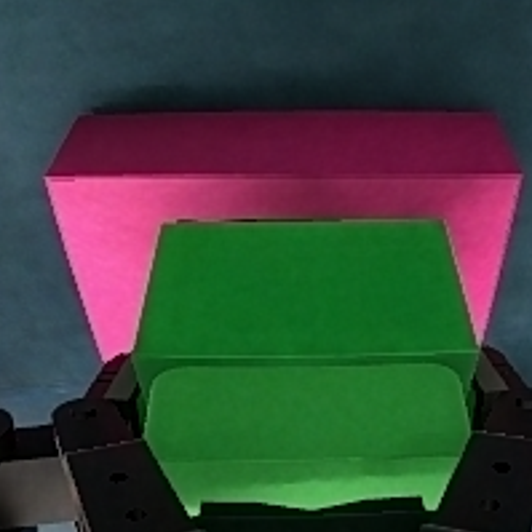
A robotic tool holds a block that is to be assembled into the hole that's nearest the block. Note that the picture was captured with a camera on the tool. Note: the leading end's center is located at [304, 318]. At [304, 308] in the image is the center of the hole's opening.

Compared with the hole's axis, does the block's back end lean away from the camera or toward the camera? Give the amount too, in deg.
0°
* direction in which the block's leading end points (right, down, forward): [-0.04, -0.61, 0.79]
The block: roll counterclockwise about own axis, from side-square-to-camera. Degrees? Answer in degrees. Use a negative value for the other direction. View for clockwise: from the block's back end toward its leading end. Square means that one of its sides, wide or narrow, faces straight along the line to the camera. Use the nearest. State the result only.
0
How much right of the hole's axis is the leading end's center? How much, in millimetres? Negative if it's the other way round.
-0.1
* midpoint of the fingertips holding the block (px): [304, 372]
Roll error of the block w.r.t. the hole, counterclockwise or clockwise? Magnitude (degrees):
0°
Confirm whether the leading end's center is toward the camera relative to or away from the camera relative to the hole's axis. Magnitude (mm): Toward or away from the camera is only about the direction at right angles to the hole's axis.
toward, 21.8 mm
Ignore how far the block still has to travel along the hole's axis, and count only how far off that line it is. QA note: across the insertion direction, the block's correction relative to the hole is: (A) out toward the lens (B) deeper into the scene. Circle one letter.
B
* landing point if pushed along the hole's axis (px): [304, 253]
